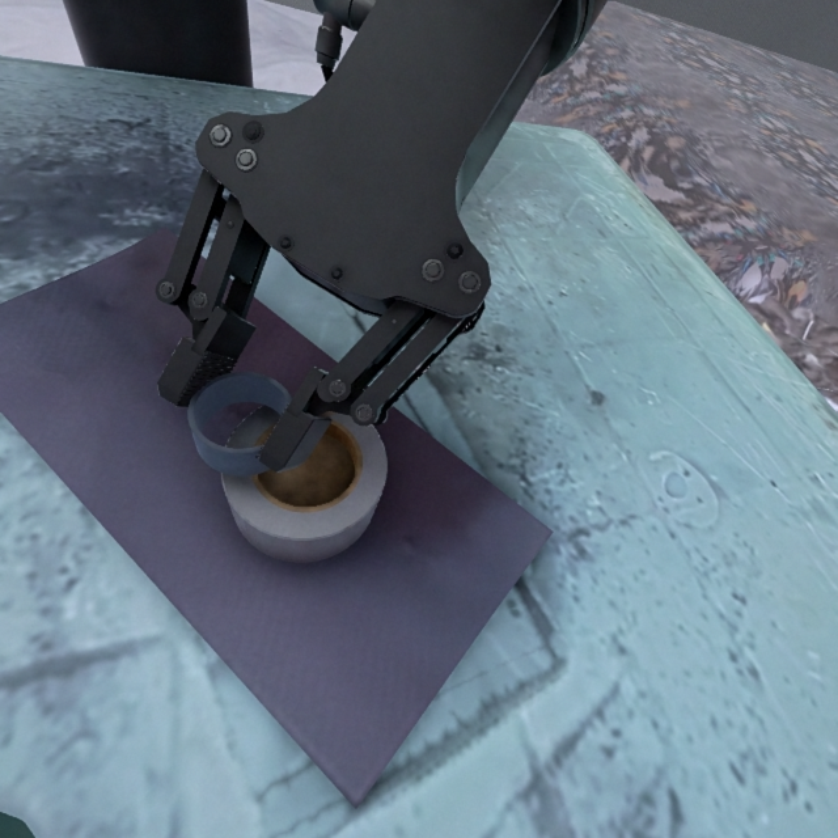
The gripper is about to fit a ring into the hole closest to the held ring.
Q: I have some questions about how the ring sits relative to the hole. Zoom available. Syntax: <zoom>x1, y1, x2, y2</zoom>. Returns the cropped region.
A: <zoom>100, 260, 510, 670</zoom>
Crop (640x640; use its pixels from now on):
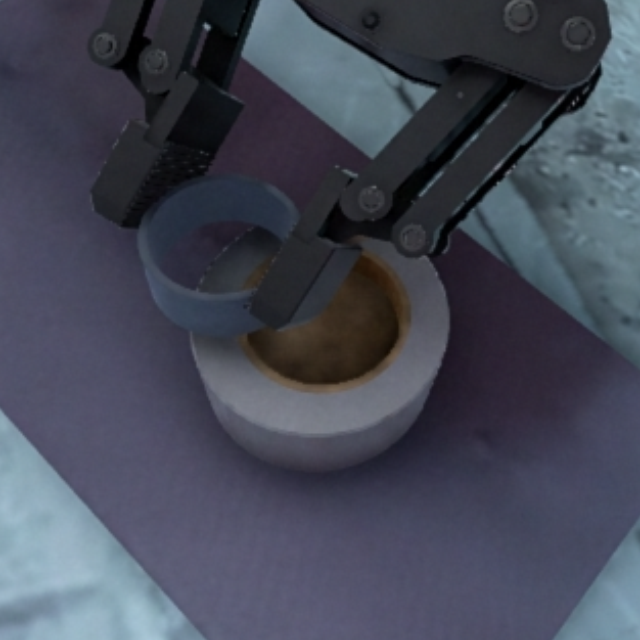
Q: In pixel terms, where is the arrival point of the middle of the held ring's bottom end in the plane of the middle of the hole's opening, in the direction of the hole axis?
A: (230, 279)
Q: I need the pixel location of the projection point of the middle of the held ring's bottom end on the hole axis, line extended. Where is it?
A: (326, 305)
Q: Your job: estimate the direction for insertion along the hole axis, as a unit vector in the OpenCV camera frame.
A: [-0.23, 0.53, 0.82]
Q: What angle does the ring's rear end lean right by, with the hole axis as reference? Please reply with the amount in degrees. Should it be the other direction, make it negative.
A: 2
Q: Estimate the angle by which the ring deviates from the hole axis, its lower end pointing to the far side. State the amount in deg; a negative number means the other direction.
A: -1
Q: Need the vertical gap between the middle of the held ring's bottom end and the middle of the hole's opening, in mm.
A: 3.1 mm
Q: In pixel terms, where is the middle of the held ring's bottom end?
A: (229, 272)
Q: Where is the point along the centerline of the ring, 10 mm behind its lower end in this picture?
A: (225, 245)
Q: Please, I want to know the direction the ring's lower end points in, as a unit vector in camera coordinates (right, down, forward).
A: [-0.26, 0.55, 0.80]
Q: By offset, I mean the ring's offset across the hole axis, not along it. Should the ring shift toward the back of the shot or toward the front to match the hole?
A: Toward the front
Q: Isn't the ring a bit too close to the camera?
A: No
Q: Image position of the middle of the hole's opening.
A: (325, 311)
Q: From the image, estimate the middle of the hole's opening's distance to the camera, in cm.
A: 14.8 cm
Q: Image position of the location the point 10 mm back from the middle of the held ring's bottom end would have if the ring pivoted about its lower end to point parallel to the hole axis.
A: (223, 246)
